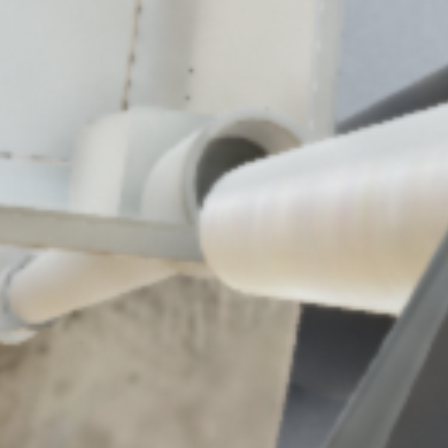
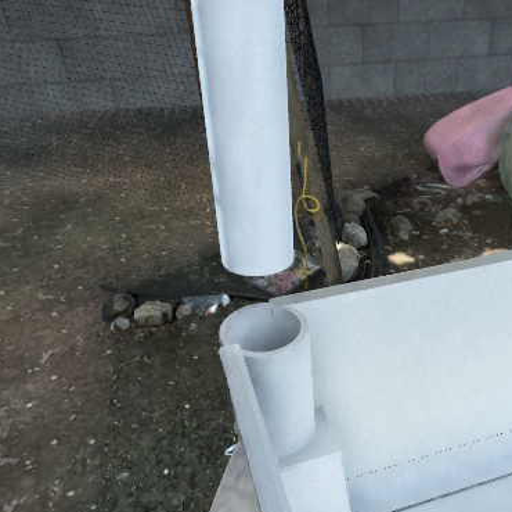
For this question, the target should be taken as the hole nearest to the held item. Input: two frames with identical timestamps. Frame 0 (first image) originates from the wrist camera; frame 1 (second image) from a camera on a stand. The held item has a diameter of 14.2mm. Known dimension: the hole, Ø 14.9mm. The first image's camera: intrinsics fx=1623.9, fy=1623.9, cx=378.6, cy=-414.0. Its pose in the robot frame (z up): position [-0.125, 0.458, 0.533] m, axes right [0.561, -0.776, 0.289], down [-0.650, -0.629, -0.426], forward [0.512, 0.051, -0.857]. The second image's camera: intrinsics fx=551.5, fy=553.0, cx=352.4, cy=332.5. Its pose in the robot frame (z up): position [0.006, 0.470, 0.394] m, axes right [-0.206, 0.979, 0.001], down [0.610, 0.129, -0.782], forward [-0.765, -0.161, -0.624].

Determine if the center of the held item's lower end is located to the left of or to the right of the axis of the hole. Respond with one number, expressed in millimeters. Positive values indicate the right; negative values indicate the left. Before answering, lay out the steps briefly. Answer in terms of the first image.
Leading end at (259, 227), hole at (254, 182)
Gap along the axis ≈ 12.1 mm
Pushed straight in, it lands at (237, 236)
Its miss has a component of 15.6 px to the left
Scale that way ≈ 7.93 px/mm
Offset = 15.6 / 7.93 = 2.0 mm
Final answer: -2.0
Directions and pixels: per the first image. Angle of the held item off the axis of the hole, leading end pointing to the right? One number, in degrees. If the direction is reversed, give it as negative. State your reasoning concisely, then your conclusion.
Leading end at (259, 227)
50 mm back along its center line: (354, 219)
If it were straight, that would be at (385, 178)
The difference has a component of 29.8 px to the left
At about 10.78 px/mm, that's 29.8 / 10.78 = 2.8 mm
Its tail end leans asin(2.8 / 50) = 3° that way, so its leading end points to the right
Final answer: 3
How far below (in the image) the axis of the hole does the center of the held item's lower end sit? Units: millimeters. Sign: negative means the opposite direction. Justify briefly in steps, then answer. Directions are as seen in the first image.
Leading end at (259, 227), hole at (254, 182)
Gap along the axis ≈ 12.1 mm
Pushed straight in, it lands at (237, 236)
Its miss has a component of 53.9 px toward the bottom of the picture
Scale that way ≈ 8.64 px/mm
Offset = 53.9 / 8.64 = 6.2 mm
Final answer: 6.2
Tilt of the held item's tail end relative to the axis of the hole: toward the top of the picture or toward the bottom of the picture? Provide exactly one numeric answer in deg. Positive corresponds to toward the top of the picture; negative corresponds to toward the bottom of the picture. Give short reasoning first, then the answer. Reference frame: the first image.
Leading end at (259, 227)
50 mm back along its center line: (354, 219)
If it were straight, that would be at (385, 178)
The difference has a component of 41.9 px toward the bottom of the picture
At about 11.95 px/mm, that's 41.9 / 11.95 = 3.5 mm
Its tail end leans asin(3.5 / 50) = 4° that way, so its leading end points toward the top of the picture
Final answer: -4
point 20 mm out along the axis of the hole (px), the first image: (293, 163)
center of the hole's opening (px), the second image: (264, 327)
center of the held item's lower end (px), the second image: (258, 260)
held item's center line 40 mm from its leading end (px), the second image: (240, 35)
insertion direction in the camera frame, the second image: [0.00, 0.78, 0.62]
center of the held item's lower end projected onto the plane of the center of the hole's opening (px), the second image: (264, 309)
